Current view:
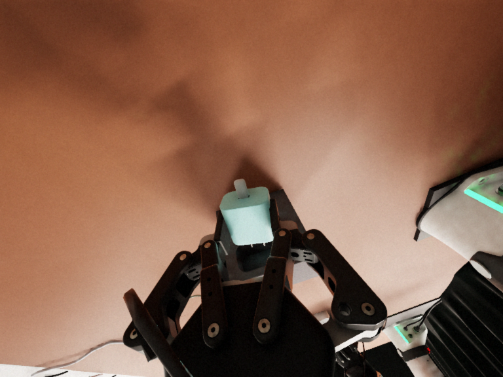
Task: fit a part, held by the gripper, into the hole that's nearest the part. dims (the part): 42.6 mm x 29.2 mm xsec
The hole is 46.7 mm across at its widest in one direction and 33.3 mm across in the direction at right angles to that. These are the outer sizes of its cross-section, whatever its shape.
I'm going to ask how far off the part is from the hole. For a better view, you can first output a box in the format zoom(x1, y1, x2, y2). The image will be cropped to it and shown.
zoom(190, 170, 320, 300)
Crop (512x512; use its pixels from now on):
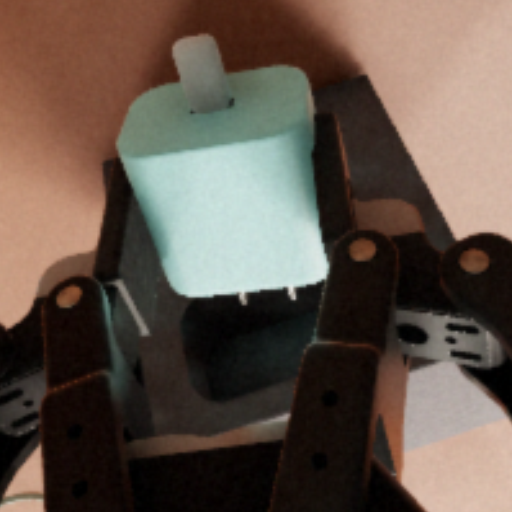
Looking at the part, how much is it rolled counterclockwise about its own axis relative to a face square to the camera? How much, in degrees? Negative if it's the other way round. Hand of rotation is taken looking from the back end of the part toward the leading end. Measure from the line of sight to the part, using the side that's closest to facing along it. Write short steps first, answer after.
Across its leading end, its midline runs from [242, 296] to [296, 290]
Square to the camera, that would run from [242, 302] to [295, 285]
So it's rolled about 16° clockwise
Answer: -16
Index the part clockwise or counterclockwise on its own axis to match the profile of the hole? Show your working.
Across its leading end, its midline runs from [242, 296] to [296, 290]
Matched to the hole, that would run from [242, 302] to [295, 285]
So it's rolled about 15° clockwise
Answer: Counterclockwise
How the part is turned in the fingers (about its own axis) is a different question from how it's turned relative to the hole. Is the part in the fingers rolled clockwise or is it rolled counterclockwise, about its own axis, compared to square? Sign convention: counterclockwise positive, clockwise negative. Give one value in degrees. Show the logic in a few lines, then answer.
Across its leading end, its midline runs from [242, 296] to [296, 290]
Square in the fingers, that would run from [242, 298] to [296, 289]
So it's rolled about 3° clockwise
Answer: -3
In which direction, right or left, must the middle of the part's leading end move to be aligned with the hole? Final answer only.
Left
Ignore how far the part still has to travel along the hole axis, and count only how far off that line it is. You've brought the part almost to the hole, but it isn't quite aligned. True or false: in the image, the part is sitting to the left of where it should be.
False
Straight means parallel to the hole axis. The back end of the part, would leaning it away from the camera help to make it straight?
No
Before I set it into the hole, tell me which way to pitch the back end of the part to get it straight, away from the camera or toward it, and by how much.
Toward the camera by 12°
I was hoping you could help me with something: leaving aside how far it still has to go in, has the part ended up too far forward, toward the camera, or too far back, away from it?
forward
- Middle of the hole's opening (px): [265, 326]
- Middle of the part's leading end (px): [269, 293]
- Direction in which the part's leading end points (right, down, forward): [0.24, 0.85, 0.47]
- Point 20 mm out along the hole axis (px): [248, 286]
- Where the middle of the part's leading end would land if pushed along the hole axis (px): [282, 328]
